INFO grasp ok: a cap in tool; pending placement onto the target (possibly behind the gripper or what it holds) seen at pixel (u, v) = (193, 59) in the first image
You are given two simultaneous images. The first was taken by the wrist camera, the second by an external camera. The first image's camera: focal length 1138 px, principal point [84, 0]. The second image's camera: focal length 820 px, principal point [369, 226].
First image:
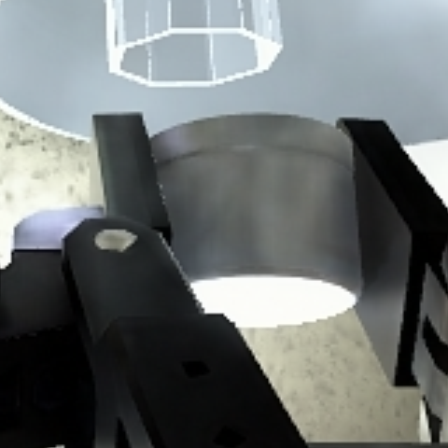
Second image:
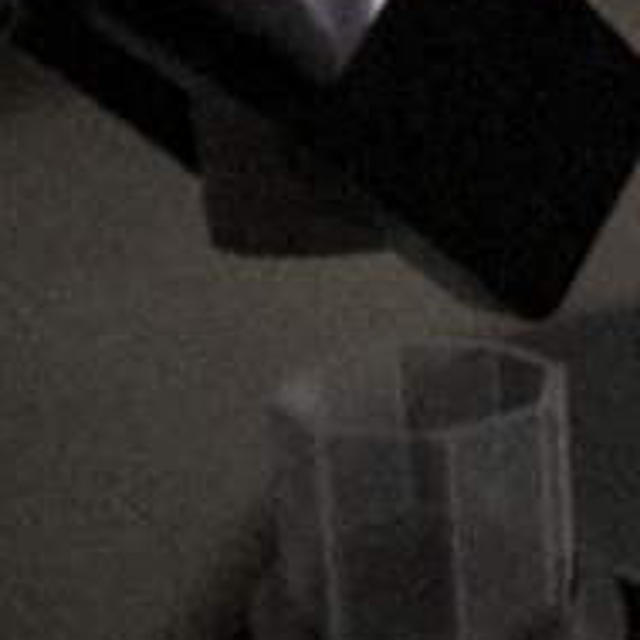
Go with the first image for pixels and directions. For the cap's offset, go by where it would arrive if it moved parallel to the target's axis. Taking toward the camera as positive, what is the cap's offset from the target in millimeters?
-2.0 mm
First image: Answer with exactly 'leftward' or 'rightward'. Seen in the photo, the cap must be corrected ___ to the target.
leftward
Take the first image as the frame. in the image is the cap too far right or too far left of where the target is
too far right
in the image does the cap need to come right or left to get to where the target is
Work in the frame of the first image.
left
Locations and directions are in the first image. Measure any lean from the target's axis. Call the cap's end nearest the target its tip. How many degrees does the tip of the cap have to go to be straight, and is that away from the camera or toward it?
7°, toward the camera
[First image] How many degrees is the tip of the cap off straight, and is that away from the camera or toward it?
7°, away from the camera
